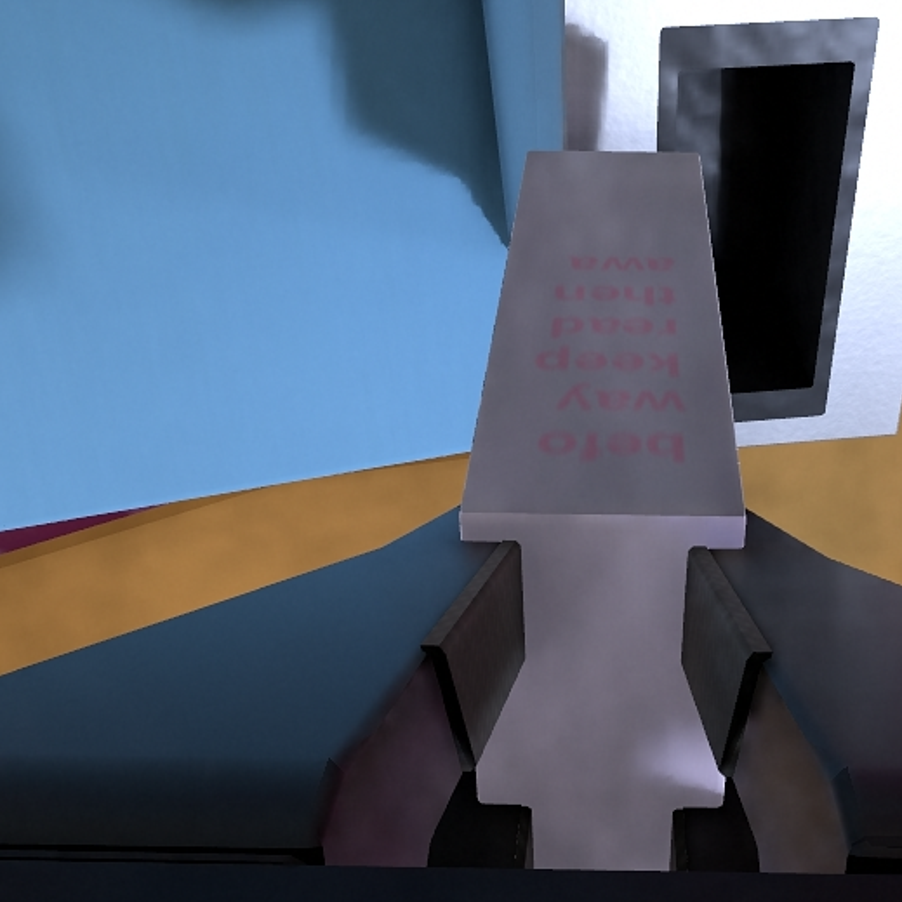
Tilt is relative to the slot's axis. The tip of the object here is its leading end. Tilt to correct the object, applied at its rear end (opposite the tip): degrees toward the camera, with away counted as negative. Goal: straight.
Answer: -10°

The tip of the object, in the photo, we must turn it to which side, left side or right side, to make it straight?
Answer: left

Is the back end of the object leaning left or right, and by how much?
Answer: Left, 5°

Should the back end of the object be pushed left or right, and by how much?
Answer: Right, 5°

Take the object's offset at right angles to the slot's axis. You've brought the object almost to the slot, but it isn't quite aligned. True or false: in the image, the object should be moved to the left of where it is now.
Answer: False

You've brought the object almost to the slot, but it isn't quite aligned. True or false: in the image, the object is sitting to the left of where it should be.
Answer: True

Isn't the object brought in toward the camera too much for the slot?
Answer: Yes

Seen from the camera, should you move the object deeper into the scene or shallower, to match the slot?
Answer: Deeper

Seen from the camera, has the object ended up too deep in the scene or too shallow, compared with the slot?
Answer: Too shallow
